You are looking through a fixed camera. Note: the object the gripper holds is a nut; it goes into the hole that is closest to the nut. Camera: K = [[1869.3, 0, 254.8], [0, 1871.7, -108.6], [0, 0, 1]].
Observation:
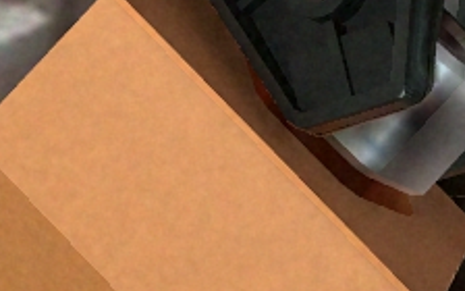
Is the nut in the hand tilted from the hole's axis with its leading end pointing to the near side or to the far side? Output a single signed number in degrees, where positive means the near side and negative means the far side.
1
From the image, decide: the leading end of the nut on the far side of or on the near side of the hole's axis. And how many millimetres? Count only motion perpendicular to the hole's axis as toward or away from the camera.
0 mm
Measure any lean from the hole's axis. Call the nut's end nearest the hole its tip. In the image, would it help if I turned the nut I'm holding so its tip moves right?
No
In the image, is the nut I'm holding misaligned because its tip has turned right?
Yes
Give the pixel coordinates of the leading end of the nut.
(337, 124)
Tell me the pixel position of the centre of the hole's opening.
(327, 129)
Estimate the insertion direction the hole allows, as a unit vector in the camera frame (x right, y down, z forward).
[-0.67, 0.71, 0.20]
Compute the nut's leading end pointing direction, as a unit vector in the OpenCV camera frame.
[-0.65, 0.74, 0.17]
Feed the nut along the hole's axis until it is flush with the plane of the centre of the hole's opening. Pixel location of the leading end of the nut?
(330, 132)
